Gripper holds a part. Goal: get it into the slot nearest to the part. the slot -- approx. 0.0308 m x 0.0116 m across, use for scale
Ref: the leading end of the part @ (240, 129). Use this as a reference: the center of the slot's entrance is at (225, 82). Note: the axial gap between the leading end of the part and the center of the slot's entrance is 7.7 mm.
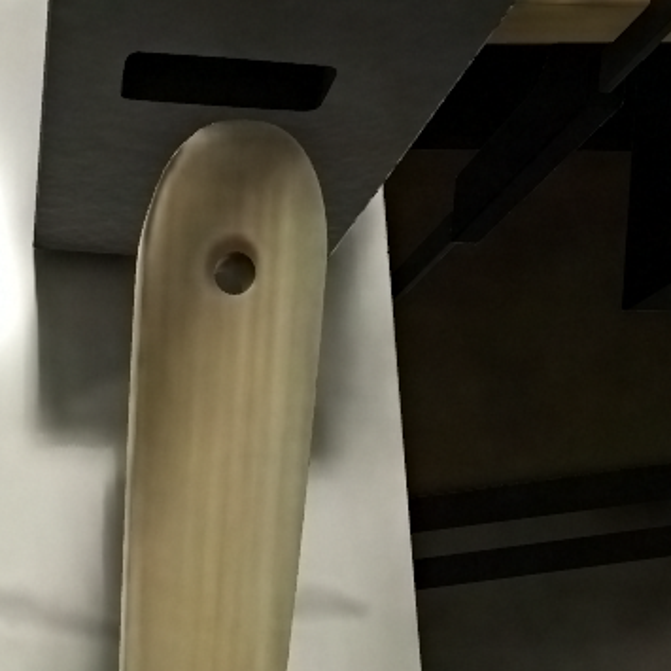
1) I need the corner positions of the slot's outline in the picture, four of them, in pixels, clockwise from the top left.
(127, 50), (342, 65), (317, 112), (118, 99)
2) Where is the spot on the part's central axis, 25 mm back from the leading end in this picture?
(225, 310)
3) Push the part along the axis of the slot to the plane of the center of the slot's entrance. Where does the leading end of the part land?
(245, 73)
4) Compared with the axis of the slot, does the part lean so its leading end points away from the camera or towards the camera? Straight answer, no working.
Towards
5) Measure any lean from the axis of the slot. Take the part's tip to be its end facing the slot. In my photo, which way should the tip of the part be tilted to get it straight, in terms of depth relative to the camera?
Away from the camera
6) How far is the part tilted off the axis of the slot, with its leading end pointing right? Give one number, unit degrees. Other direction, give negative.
0
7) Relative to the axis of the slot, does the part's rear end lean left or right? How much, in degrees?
0 degrees
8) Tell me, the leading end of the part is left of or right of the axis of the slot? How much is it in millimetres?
3 mm right
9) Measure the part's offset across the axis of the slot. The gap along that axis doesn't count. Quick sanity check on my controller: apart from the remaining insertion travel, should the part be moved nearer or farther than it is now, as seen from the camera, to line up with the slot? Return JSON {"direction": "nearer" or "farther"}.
{"direction": "farther"}
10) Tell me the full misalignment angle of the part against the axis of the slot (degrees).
4
